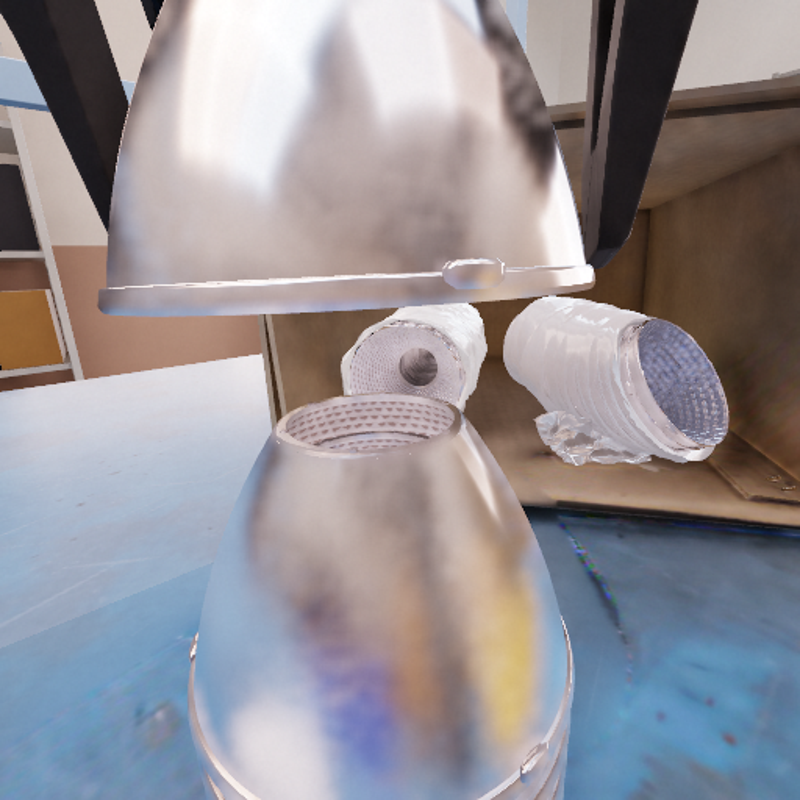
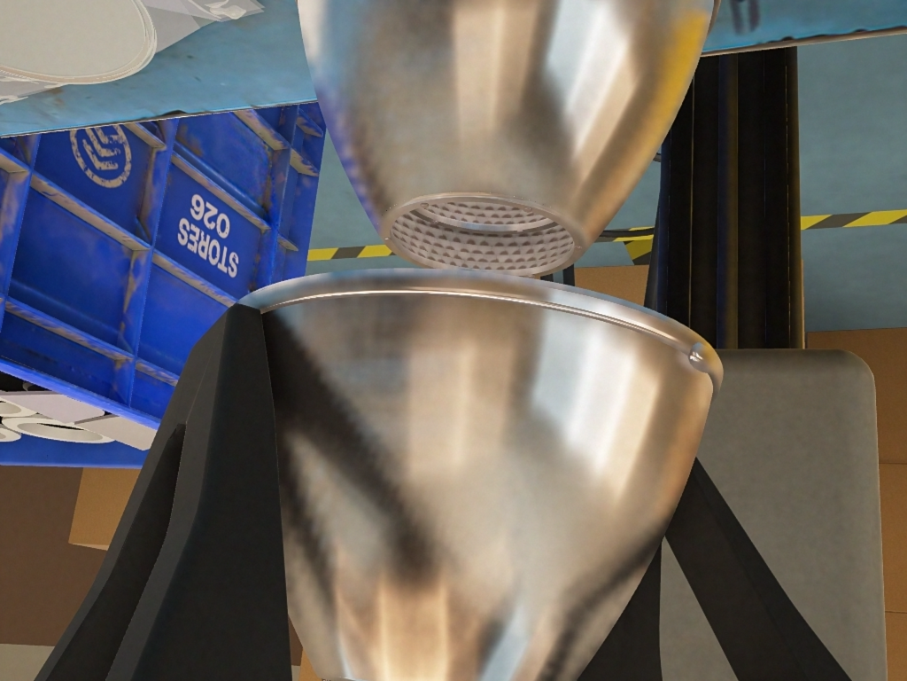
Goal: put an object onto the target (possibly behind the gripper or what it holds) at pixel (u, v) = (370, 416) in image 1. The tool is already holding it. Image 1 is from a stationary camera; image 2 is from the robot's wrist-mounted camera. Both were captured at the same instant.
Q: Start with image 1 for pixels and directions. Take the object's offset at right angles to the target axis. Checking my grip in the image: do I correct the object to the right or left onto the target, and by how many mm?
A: Right, 0.9 mm
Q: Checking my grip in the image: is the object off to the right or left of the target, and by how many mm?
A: Left, 0.9 mm
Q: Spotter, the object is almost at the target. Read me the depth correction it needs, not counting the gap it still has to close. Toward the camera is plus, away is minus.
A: +2.7 mm
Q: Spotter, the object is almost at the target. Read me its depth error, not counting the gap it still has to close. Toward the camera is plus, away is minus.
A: -2.7 mm
